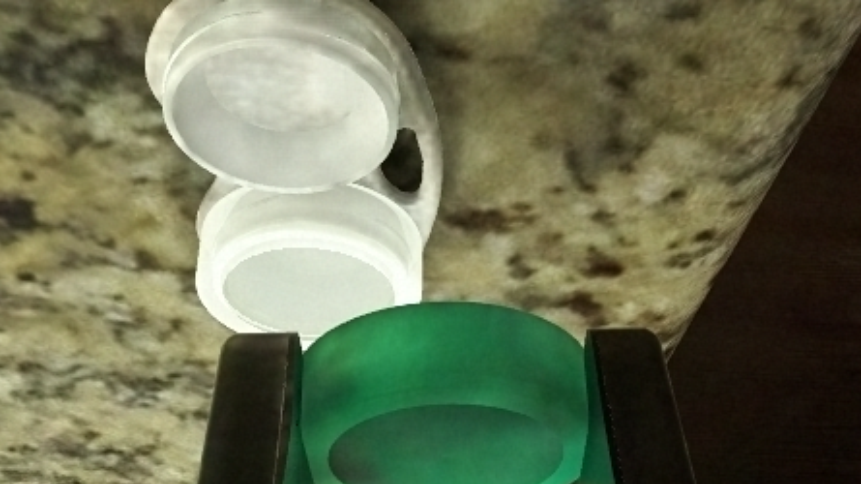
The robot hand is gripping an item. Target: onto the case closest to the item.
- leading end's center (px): (444, 380)
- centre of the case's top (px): (281, 123)
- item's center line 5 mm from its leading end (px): (445, 423)
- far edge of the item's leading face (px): (432, 447)
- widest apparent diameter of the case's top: 238 px
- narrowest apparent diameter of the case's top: 153 px
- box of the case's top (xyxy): [161, 38, 398, 194]
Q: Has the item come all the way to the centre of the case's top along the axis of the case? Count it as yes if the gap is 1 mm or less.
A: no
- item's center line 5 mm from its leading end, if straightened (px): (444, 423)
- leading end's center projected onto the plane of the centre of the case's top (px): (443, 134)
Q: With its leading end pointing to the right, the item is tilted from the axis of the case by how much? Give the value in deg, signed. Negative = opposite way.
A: -1
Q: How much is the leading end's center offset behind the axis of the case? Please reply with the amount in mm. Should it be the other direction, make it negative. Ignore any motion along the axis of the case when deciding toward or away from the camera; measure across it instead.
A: +0.2
